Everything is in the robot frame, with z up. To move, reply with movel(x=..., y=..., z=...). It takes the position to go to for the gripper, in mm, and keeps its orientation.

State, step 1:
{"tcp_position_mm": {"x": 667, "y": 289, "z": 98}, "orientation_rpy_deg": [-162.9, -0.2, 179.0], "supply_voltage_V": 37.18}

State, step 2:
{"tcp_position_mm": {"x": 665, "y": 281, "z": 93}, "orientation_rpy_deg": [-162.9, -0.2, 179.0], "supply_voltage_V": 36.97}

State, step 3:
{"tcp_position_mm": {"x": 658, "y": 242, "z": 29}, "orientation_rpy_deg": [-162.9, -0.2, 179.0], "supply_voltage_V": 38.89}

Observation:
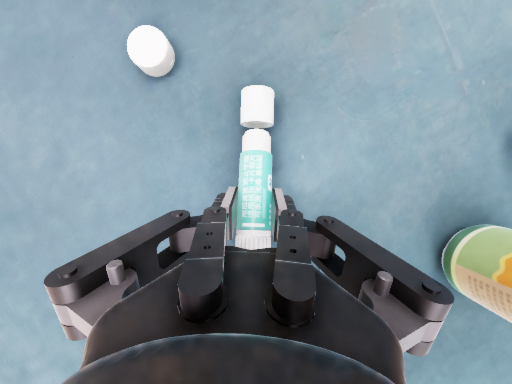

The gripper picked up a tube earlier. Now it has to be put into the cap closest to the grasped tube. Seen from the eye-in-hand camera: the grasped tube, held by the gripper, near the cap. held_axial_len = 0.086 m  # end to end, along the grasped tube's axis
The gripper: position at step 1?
{"x": 667, "y": 289, "z": 98}
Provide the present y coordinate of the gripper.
242
